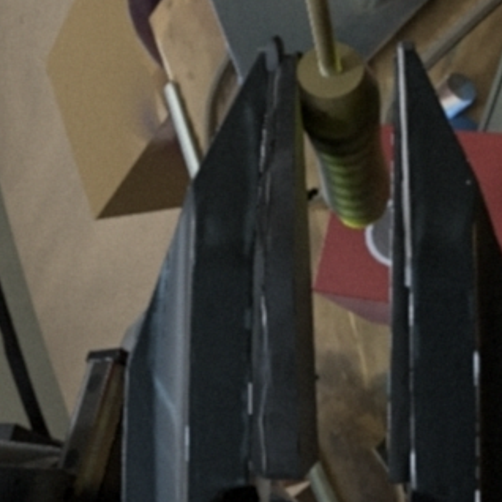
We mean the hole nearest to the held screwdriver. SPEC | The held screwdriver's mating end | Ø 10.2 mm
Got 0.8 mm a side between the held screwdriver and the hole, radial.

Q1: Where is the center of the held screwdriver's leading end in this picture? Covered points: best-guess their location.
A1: (361, 204)
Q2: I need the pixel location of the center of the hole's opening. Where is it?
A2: (401, 231)
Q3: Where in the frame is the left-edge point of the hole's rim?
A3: (370, 234)
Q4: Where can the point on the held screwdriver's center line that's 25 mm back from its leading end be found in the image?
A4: (344, 129)
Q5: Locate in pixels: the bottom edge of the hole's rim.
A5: (402, 262)
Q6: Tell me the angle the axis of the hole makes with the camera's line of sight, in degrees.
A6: 19
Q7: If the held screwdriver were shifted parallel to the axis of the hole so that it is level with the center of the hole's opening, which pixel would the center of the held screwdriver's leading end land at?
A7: (406, 247)
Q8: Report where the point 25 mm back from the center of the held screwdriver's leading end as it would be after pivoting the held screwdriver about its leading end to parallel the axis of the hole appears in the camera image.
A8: (312, 155)
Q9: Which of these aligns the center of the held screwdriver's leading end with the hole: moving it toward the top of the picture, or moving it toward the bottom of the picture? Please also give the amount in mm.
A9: 3 mm up
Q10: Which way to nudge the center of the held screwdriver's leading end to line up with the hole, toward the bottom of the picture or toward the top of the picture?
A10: Up
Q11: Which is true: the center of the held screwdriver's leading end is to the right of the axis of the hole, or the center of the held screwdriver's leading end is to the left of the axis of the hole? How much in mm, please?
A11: 1 mm right
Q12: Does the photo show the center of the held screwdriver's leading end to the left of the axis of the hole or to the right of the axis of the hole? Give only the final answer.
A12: Right
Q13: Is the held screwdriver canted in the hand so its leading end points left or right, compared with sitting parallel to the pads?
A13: Right
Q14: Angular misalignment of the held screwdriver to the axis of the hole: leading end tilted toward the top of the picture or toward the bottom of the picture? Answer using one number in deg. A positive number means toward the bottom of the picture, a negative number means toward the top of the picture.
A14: 8
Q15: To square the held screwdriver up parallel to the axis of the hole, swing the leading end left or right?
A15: Right
